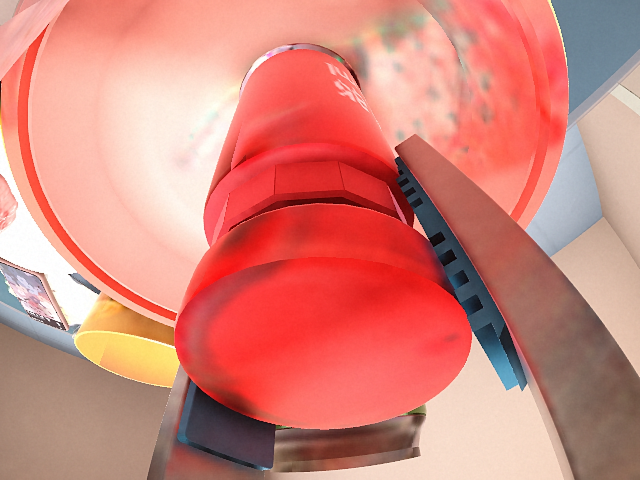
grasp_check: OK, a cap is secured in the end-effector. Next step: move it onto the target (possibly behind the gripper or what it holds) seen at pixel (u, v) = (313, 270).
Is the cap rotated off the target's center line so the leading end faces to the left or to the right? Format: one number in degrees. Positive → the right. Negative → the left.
4.0

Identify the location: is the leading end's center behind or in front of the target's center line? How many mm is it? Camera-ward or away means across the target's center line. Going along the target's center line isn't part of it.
0.2 mm in front

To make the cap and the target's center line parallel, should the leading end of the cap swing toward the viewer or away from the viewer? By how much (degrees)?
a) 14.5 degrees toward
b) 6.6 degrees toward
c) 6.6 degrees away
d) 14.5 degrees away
a

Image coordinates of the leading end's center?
(323,320)

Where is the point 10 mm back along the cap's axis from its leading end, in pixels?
(323,367)

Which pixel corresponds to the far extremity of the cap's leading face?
(326,385)

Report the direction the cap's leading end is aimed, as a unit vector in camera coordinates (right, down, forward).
[0.00, -0.56, 0.83]

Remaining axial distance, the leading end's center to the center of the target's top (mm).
11.6 mm

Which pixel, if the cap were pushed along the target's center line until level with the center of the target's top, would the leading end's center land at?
(318,269)

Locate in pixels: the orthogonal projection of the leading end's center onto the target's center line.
(317,321)

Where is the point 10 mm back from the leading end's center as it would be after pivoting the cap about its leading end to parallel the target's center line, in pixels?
(328,373)
